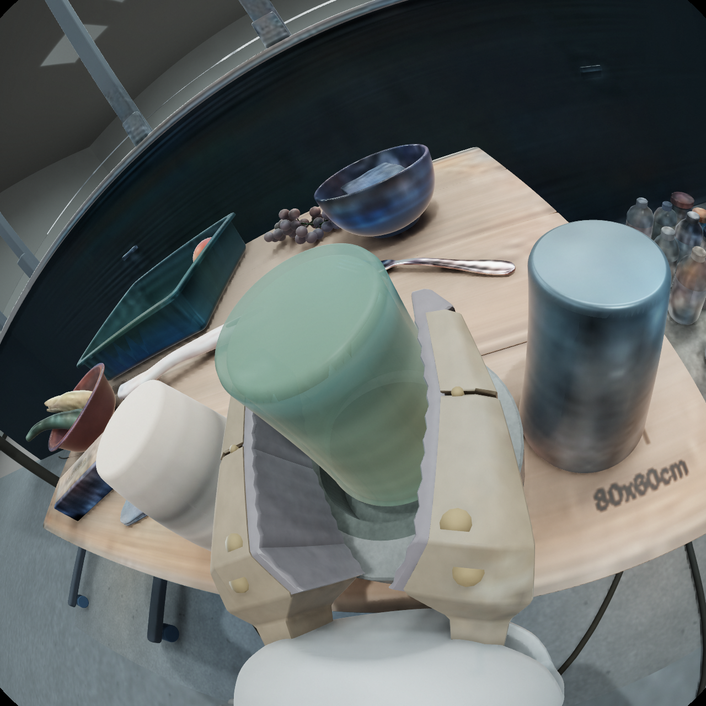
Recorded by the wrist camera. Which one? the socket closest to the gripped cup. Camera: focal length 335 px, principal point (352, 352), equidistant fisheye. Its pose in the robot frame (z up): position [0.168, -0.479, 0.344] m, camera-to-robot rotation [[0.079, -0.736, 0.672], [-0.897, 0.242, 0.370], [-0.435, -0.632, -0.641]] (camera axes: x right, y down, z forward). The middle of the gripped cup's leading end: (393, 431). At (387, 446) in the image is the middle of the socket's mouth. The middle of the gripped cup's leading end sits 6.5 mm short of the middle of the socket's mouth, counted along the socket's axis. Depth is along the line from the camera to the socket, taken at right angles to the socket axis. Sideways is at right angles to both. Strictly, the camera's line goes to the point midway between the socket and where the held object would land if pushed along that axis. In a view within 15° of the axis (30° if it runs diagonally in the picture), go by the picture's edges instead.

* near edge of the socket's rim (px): (432, 503)
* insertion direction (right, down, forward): [0.44, 0.63, 0.64]
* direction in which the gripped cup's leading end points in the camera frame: [0.43, 0.57, 0.70]
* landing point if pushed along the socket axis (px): (398, 437)
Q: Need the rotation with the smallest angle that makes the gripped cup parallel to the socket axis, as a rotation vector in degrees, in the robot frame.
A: [-1, 5, 0]
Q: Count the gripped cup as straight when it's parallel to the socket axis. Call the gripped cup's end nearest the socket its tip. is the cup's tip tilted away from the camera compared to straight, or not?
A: yes
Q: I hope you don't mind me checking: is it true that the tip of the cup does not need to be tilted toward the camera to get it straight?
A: No
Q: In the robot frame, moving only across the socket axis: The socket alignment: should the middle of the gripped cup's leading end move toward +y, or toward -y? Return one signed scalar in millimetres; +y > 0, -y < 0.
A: 5
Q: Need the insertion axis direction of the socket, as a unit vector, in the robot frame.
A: [0.00, 0.00, -1.00]
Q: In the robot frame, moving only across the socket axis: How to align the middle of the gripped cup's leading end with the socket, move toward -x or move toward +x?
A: -x
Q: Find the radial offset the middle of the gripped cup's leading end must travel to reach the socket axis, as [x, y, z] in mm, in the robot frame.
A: [-3.6, 5.3, 0.0]
